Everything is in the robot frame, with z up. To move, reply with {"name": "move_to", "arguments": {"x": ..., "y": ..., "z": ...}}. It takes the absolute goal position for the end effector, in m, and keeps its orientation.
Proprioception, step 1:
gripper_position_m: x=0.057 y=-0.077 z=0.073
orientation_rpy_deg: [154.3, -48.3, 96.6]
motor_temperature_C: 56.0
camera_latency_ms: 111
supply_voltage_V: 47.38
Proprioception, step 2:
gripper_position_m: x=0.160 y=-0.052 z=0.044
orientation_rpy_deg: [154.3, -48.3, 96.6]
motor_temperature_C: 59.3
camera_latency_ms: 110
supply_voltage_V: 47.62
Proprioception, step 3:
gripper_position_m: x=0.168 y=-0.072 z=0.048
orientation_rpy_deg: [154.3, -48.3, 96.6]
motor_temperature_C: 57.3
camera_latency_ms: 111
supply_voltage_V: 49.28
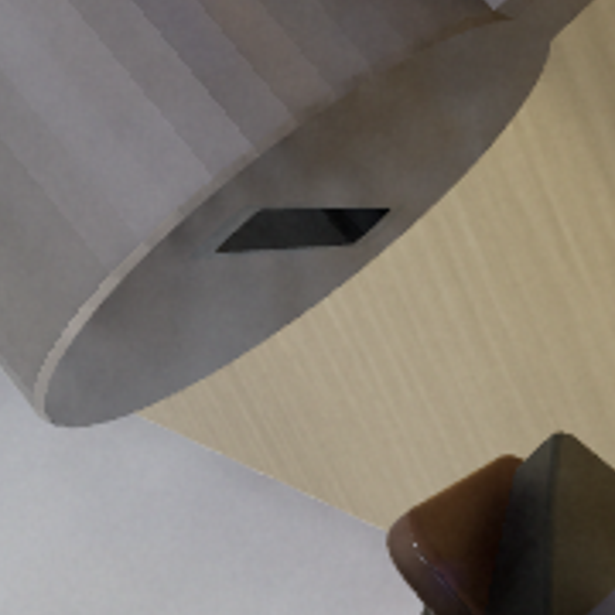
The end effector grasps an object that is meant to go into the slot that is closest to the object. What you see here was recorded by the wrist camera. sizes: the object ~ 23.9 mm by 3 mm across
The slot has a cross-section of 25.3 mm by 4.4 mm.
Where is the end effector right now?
x=0.168 y=-0.072 z=0.048
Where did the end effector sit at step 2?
x=0.160 y=-0.052 z=0.044
